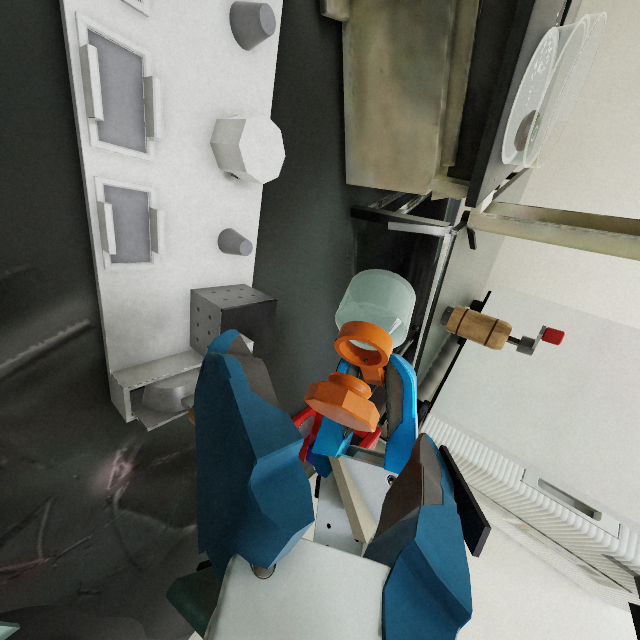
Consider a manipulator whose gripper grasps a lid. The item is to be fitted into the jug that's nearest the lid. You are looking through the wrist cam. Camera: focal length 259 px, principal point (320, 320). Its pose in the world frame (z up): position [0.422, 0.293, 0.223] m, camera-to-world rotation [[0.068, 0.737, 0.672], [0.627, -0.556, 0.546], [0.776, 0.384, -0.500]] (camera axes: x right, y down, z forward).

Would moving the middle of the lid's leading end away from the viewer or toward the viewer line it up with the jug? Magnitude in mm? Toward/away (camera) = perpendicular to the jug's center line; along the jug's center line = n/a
2.0 mm away

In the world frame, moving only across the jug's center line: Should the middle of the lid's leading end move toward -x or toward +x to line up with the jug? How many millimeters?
1.8 mm +x

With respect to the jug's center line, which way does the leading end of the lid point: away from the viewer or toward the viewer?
toward

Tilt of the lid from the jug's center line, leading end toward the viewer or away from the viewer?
toward

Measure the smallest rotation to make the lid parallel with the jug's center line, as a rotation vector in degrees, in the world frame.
[-3, -2, -5]

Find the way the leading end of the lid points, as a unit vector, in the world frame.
[-0.25, 0.94, -0.22]

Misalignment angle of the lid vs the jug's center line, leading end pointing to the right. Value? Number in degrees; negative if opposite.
2

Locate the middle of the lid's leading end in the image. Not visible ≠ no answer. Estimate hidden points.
(350, 382)

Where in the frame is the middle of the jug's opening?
(360, 353)

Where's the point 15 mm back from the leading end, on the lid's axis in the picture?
(342, 403)

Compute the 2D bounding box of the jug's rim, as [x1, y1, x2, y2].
[339, 339, 382, 365]

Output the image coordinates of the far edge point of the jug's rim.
(356, 363)

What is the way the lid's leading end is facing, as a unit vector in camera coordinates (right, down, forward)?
[0.40, -0.79, 0.46]

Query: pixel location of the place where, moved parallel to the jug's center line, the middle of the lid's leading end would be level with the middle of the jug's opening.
(361, 352)

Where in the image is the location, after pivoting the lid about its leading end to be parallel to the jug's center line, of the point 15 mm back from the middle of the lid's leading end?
(343, 403)
